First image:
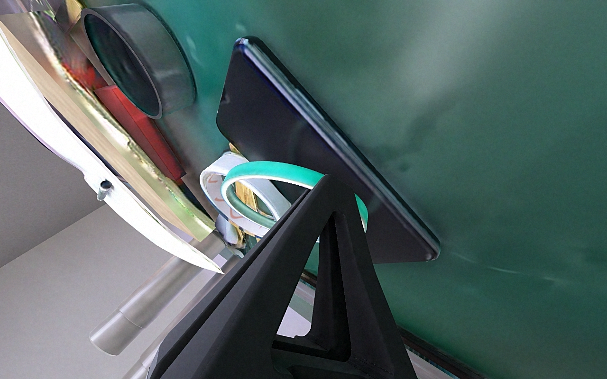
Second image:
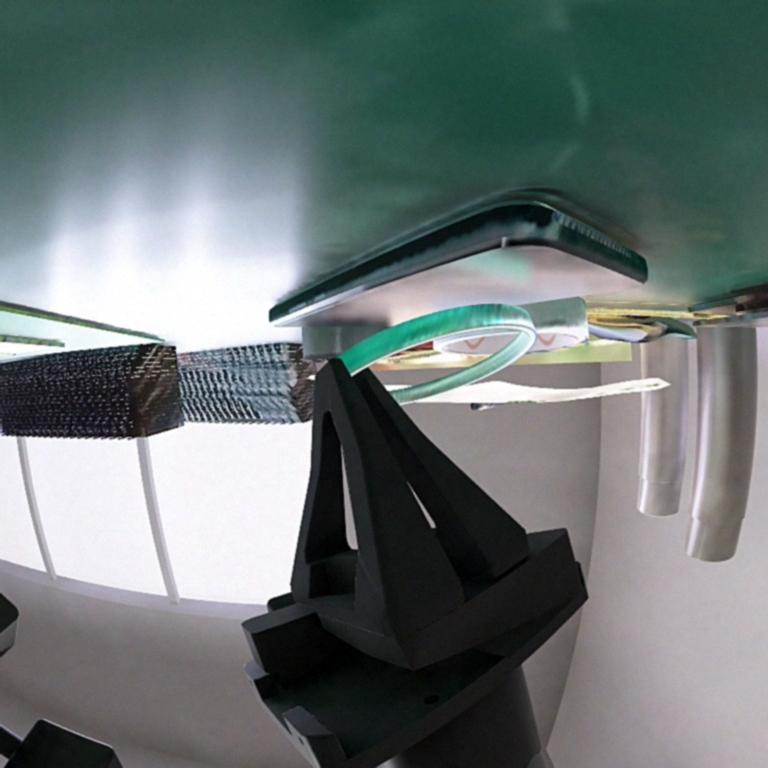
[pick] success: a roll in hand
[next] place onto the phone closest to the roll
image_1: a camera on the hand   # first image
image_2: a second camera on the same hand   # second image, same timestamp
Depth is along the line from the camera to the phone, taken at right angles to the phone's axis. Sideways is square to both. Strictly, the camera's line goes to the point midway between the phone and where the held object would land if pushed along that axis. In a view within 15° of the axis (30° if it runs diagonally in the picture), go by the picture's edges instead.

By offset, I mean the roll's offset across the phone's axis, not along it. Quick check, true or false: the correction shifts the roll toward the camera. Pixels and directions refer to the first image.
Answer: True

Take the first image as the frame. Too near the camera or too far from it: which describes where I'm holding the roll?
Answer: Too far from it.

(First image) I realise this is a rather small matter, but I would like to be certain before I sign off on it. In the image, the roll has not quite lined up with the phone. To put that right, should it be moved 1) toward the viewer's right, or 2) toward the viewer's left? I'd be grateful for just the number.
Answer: 2

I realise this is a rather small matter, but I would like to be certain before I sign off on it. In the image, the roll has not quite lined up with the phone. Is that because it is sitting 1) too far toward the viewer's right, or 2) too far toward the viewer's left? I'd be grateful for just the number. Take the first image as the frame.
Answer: 1

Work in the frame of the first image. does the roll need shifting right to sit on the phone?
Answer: no

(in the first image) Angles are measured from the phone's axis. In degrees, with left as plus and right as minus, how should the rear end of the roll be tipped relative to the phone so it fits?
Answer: +21°

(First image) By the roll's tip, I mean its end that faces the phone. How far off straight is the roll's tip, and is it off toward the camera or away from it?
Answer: 5°, toward the camera

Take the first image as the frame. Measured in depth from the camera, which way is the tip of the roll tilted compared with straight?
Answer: Toward the camera
